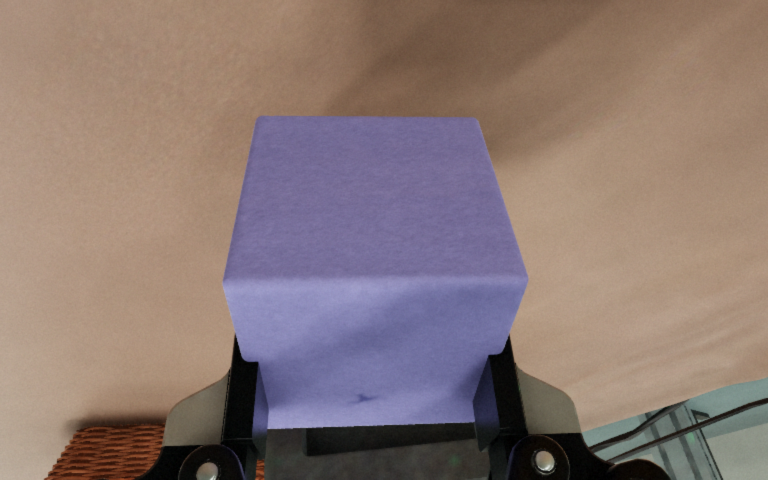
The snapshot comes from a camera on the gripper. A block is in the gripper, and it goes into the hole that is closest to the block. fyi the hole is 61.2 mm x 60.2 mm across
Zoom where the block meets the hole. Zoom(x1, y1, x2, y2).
zoom(110, 20, 570, 480)
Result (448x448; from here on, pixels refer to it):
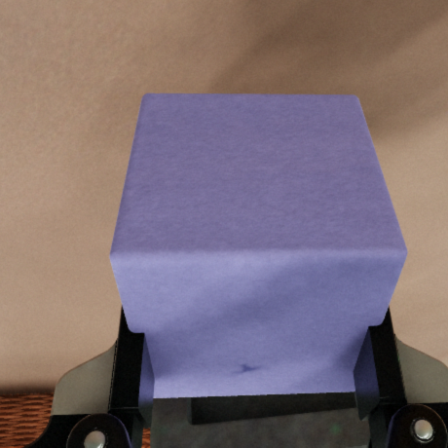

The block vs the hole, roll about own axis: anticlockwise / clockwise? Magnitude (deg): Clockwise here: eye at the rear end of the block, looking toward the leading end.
4° clockwise

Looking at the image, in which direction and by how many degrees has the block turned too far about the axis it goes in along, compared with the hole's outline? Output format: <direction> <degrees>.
clockwise 4

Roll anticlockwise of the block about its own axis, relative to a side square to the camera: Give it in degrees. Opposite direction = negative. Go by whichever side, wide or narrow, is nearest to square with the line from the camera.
4

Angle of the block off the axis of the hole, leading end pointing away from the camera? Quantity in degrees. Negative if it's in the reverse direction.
-10

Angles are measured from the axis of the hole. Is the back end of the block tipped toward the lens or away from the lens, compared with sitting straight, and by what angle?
Away from the lens, 10°

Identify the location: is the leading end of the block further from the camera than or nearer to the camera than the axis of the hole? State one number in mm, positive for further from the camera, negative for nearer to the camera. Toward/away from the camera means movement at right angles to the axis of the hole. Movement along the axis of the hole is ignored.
-3.2

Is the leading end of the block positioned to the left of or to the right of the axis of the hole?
left

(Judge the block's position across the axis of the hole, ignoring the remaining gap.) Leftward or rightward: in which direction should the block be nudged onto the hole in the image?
Rightward

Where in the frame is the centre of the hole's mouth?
(269, 330)

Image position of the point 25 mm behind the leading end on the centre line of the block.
(252, 260)

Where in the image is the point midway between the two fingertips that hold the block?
(253, 260)

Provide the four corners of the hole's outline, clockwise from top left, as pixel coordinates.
(183, 264), (336, 252), (369, 406), (187, 425)

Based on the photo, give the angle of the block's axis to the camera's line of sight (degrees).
34

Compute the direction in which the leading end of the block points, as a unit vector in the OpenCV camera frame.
[-0.04, 0.70, 0.71]

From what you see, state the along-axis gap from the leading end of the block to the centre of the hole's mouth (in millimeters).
24.3

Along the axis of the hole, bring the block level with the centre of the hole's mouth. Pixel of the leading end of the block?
(249, 336)
